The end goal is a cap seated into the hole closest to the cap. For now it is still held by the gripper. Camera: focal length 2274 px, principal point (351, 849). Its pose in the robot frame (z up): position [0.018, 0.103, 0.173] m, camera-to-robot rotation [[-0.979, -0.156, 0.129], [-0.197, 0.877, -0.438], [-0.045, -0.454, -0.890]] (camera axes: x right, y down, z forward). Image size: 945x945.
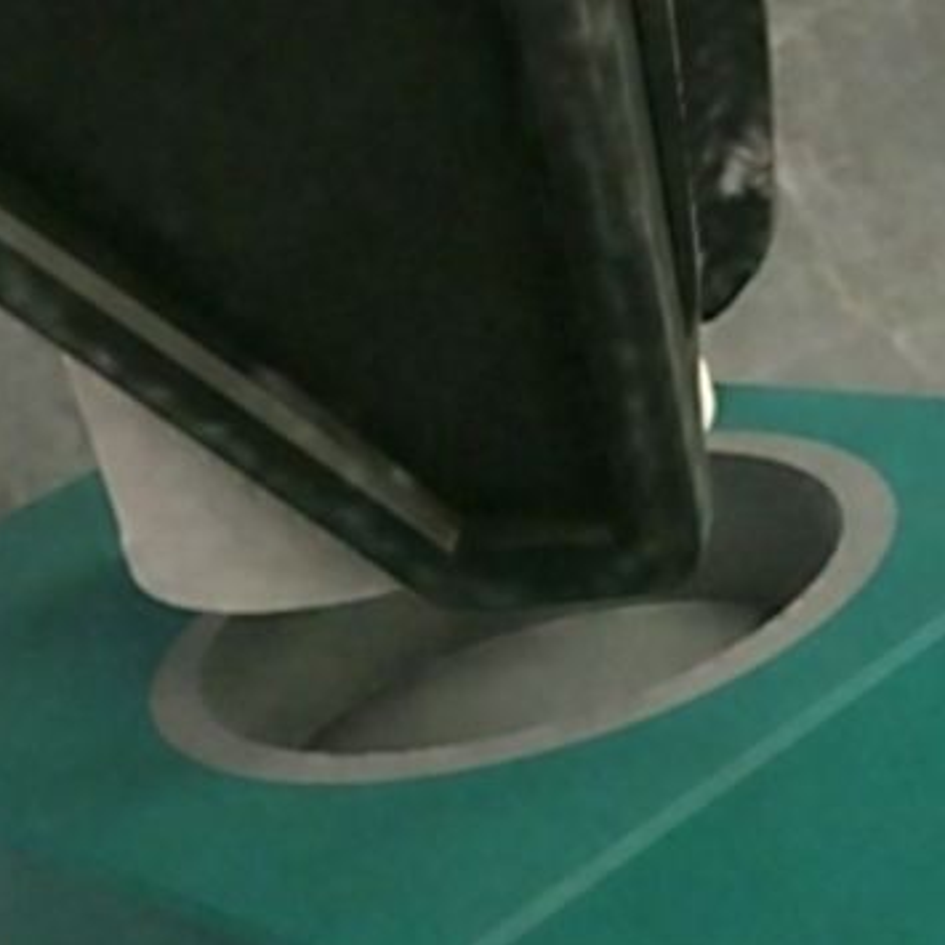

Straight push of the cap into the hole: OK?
Not yet. Shift the cap 3.0 mm right and 3.6 mm closer to the camera. Then guide it straight in.
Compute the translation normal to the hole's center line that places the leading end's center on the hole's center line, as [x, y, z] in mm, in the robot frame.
[-3.6, 1.6, 2.6]
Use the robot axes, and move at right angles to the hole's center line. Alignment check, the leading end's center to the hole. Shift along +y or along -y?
+y
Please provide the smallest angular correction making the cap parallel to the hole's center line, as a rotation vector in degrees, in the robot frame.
[-1, 0, 0]
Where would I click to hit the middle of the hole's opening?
(511, 588)
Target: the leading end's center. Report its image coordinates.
(418, 479)
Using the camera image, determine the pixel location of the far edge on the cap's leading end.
(398, 400)
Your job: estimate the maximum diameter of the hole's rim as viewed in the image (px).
671 px
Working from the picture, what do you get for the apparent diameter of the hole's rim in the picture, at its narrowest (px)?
249 px
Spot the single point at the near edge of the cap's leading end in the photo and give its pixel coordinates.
(443, 580)
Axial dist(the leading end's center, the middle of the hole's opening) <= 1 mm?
no
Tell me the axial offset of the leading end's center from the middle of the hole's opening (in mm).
5.7 mm
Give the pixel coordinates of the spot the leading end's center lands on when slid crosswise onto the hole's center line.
(481, 484)
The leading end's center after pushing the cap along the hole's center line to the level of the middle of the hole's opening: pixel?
(448, 580)
